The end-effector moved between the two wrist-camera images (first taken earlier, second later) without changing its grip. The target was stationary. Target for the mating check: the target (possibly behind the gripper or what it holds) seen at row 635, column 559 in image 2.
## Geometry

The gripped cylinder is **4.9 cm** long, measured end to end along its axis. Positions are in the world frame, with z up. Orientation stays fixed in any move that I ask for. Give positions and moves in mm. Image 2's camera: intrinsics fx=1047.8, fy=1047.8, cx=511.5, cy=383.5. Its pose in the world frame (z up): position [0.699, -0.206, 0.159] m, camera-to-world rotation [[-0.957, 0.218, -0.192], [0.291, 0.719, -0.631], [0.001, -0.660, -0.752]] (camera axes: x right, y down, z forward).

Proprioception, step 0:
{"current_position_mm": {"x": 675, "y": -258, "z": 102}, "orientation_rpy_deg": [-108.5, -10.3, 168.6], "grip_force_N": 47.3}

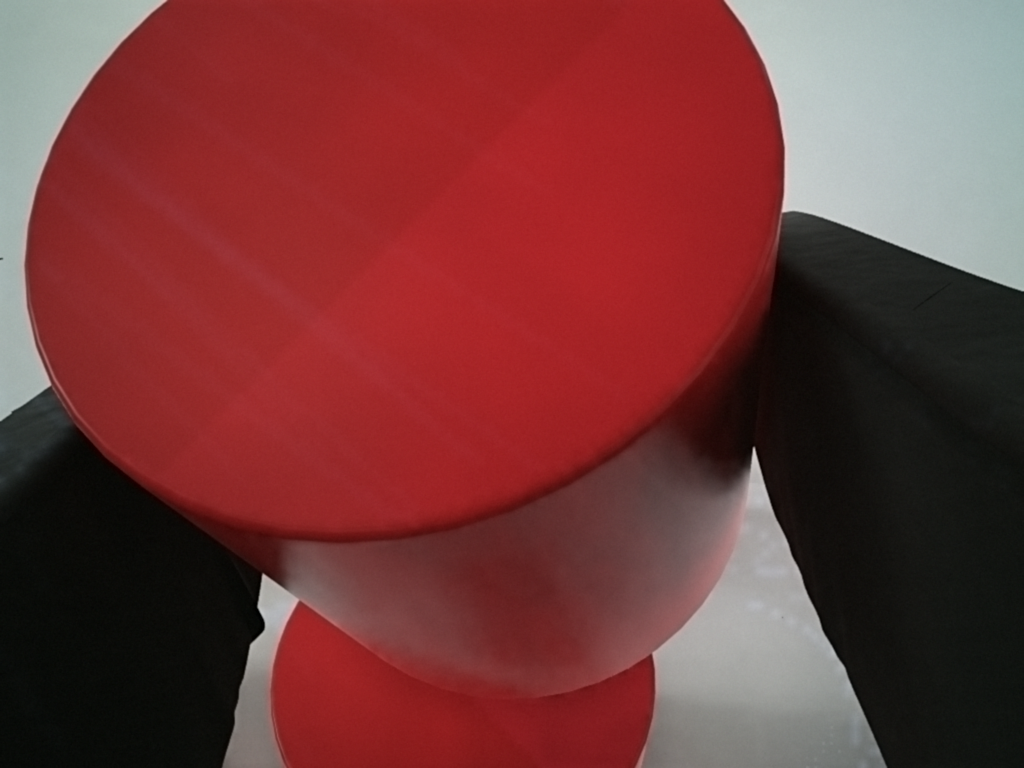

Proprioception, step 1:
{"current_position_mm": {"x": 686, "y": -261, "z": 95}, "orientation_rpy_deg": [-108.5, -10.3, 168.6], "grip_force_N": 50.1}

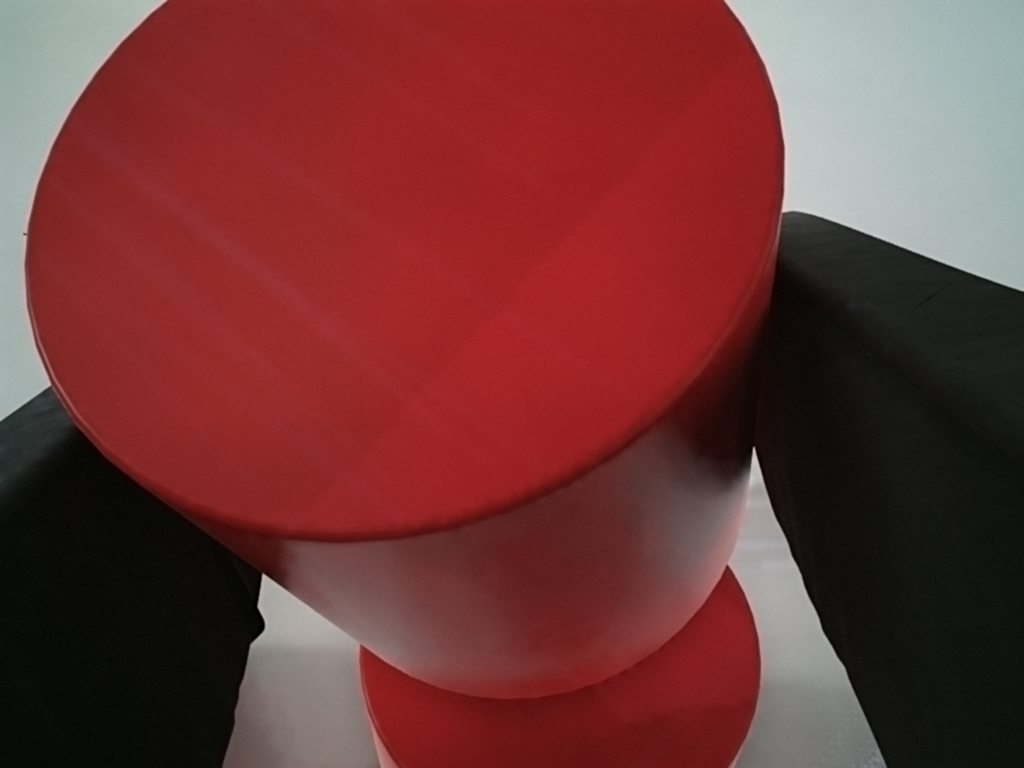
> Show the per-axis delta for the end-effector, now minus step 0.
{"x": 11, "y": -3, "z": -7}

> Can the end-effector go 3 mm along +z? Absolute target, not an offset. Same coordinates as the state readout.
{"x": 686, "y": -261, "z": 98}

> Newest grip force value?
50.1 N

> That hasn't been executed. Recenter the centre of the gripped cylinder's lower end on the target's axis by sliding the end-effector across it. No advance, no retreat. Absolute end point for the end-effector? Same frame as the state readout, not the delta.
{"x": 683, "y": -254, "z": 95}
